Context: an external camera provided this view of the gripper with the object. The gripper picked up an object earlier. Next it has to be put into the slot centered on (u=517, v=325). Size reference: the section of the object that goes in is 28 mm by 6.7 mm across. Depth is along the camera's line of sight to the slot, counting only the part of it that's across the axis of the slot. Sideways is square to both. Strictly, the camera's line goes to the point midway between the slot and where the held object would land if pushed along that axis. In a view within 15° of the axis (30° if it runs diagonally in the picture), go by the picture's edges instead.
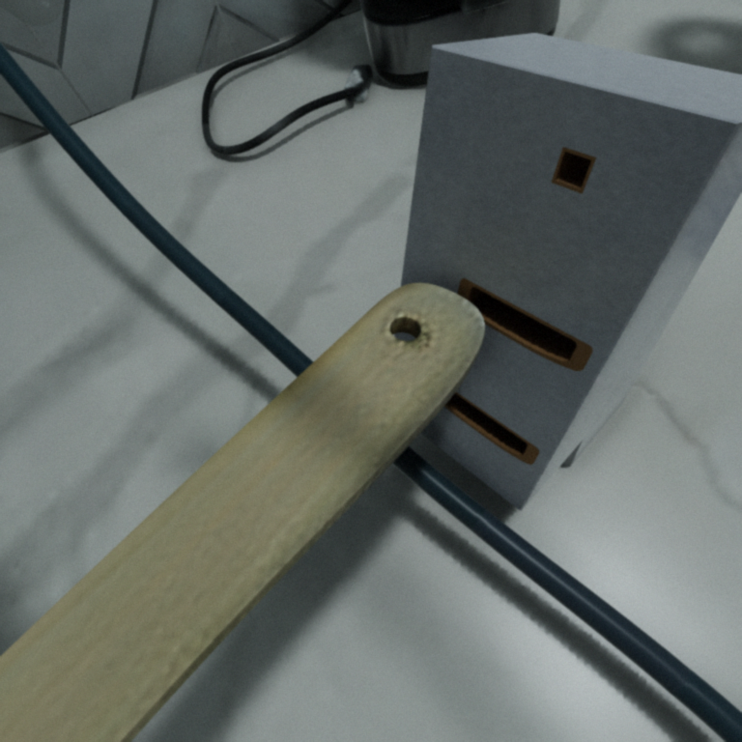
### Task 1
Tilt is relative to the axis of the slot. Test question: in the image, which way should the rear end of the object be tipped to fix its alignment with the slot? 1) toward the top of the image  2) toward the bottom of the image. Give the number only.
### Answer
1
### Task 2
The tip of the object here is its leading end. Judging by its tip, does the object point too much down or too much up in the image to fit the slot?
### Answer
up
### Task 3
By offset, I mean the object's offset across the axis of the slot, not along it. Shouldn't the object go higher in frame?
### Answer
No
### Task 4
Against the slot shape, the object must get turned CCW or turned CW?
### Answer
CCW
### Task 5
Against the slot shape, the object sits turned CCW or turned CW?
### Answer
CW
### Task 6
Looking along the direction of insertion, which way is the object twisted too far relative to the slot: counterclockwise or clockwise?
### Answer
clockwise
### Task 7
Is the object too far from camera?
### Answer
Yes
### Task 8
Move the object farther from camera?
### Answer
No
